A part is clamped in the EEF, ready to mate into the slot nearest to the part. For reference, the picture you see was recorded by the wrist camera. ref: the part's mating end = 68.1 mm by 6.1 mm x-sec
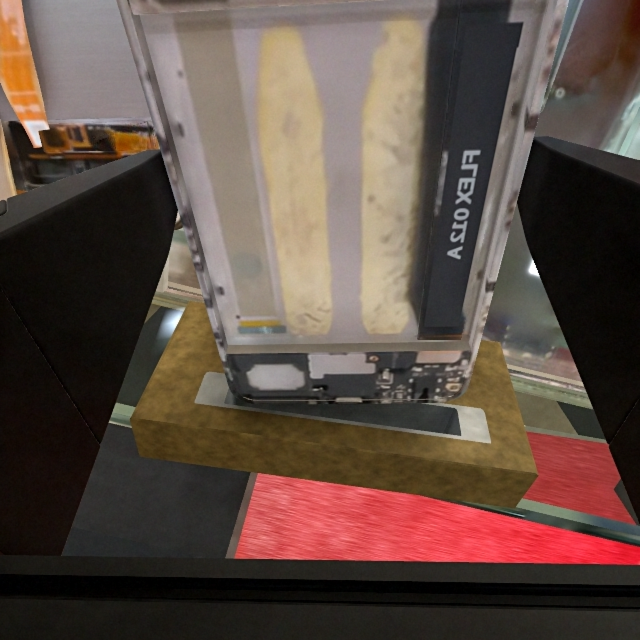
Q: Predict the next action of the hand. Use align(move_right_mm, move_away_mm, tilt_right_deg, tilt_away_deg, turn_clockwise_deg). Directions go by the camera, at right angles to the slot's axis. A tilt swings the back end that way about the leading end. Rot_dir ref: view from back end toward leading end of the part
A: align(-0.4, 1.8, 8, 4, 4)
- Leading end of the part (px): (346,396)
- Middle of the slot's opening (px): (343,405)
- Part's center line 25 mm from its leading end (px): (345,337)
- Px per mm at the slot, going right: 3.2
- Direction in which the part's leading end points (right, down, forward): [0.06, 0.73, 0.68]
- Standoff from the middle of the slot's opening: 0.007 m
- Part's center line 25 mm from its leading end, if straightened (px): (359,335)
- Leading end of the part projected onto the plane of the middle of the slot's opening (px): (343,410)
